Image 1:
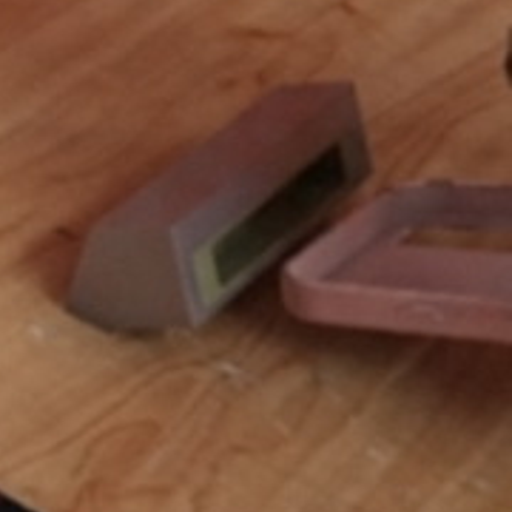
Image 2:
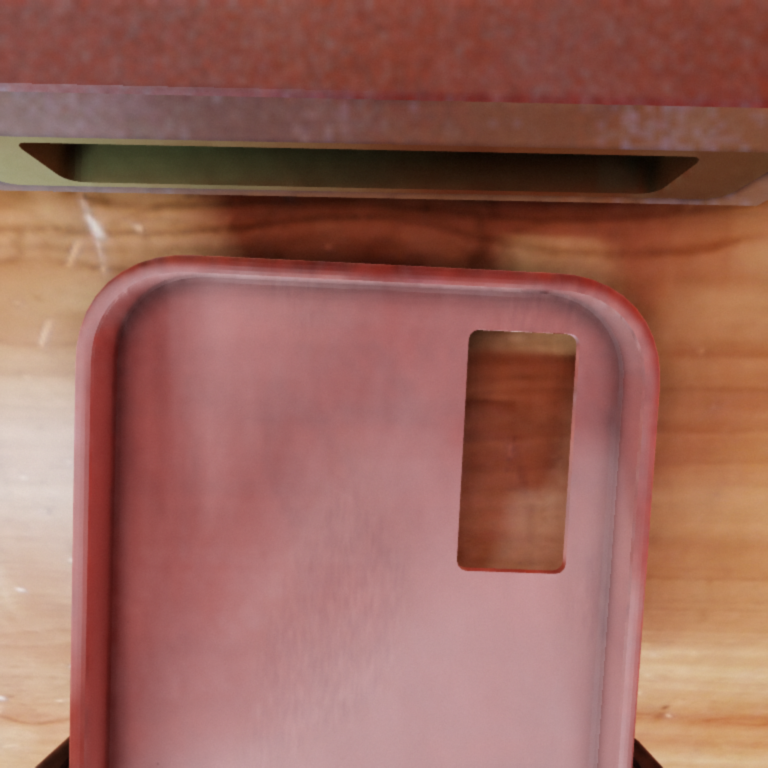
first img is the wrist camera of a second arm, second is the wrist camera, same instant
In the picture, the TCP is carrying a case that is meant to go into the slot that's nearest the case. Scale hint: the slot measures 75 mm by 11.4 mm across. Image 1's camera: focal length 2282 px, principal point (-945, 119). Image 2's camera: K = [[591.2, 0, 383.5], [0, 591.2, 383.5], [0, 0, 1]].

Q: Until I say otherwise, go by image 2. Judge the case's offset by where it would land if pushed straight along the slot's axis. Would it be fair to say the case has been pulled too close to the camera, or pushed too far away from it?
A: pushed

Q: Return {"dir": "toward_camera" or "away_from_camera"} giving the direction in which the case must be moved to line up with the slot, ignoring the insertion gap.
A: {"dir": "toward_camera"}

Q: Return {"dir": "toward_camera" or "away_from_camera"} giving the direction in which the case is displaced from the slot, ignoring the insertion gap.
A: {"dir": "away_from_camera"}

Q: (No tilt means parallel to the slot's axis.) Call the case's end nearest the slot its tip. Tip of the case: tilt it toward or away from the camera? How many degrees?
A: Away, 5°

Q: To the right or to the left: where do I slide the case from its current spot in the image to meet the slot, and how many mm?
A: To the left, 2 mm

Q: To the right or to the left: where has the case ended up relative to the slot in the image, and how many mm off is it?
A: To the right, 2 mm

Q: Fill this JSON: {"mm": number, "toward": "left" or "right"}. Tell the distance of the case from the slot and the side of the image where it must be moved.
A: {"mm": 2, "toward": "left"}
